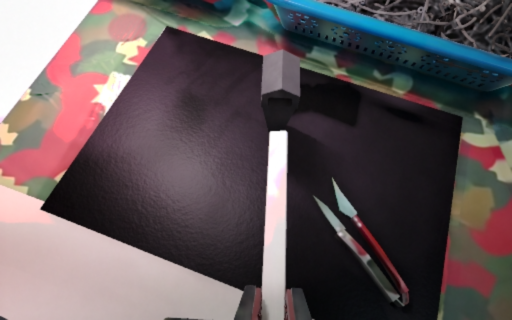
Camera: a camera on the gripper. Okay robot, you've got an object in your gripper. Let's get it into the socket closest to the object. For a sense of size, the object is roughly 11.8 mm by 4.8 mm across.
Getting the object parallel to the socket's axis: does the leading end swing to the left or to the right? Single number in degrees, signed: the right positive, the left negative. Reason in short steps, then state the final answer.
Leading end at [278, 132]
50 mm back along its center line: [276, 198]
If it were straight, that would be at [276, 204]
The difference has a component of 0.5 px to the left
At about 1.68 px/mm, that's 0.5 / 1.68 = 0.3 mm
Its back end leans asin(0.3 / 50) = 0° that way
=> 0
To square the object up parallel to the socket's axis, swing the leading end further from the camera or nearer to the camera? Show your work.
Leading end at [278, 132]
50 mm back along its center line: [276, 198]
If it were straight, that would be at [276, 204]
The difference has a component of 4.4 px nearer to the camera
At about 0.56 px/mm, that's 4.4 / 0.56 = 7.9 mm
Its back end leans asin(7.9 / 50) = 9° that way, so its leading end points further from the camera
=> nearer
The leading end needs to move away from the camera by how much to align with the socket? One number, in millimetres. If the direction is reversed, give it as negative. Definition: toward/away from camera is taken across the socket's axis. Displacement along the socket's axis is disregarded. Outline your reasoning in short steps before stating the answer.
Leading end at [278, 132], socket at [279, 102]
Gap along the axis ≈ 21.1 mm
Pushed straight in, it lands at [279, 106]
Its miss has a component of 4.0 px further from the camera
Scale that way ≈ 0.84 px/mm
Offset = 4.0 / 0.84 = 4.8 mm
=> -4.8
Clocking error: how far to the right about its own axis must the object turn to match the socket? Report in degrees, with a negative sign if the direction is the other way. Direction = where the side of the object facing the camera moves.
9
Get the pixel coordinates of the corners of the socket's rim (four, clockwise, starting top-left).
[268, 97], [292, 98], [291, 106], [267, 105]
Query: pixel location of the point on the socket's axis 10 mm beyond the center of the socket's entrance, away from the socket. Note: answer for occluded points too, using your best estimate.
[279, 114]
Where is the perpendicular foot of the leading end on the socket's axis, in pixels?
[279, 128]
